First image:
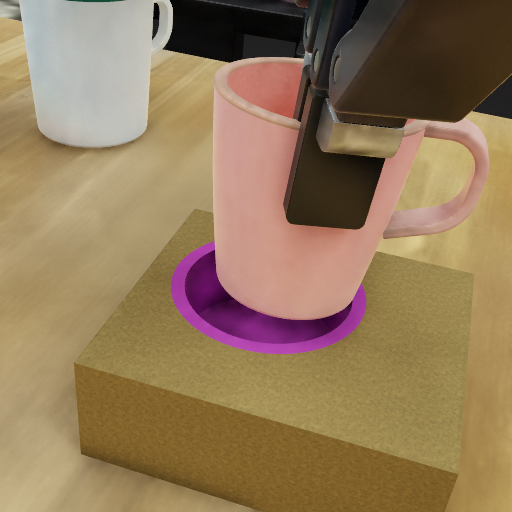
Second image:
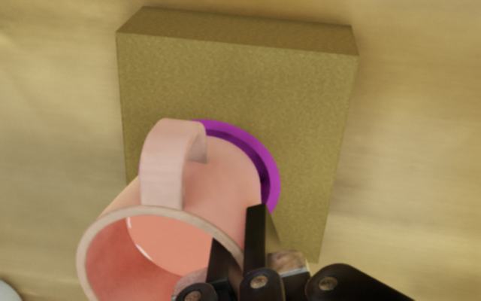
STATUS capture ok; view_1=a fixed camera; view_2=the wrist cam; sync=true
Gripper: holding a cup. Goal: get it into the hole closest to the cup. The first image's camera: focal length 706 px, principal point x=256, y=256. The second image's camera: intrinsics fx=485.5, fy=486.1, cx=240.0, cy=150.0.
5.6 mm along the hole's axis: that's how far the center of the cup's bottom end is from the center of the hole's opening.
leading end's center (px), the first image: x=285, y=280
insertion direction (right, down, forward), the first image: [-0.09, 0.83, 0.56]
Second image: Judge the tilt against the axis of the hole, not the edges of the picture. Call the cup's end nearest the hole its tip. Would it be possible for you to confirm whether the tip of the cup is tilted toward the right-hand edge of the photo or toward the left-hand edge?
It is tilted toward the right-hand edge.
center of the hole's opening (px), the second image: x=208, y=183
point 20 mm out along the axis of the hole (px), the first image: x=274, y=239
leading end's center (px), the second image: x=209, y=180
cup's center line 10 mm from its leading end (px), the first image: x=290, y=255
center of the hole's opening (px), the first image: x=268, y=287
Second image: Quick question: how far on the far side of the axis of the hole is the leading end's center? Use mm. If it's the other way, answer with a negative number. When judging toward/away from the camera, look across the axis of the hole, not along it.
-6
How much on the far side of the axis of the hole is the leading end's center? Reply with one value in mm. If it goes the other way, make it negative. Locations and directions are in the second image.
-6
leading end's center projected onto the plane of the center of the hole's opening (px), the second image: x=211, y=173
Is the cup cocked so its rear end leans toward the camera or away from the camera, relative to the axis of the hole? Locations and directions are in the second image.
toward
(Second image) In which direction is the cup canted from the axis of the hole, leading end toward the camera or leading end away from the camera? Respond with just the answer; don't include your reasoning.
away
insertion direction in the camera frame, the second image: [0.11, -0.52, 0.85]
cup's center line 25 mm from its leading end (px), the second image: x=195, y=212
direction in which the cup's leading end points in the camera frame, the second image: [0.17, -0.47, 0.86]
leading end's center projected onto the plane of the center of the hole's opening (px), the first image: x=283, y=293
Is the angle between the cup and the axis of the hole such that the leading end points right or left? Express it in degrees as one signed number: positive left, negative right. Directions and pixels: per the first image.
3
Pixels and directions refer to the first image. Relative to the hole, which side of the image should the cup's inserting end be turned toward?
Right
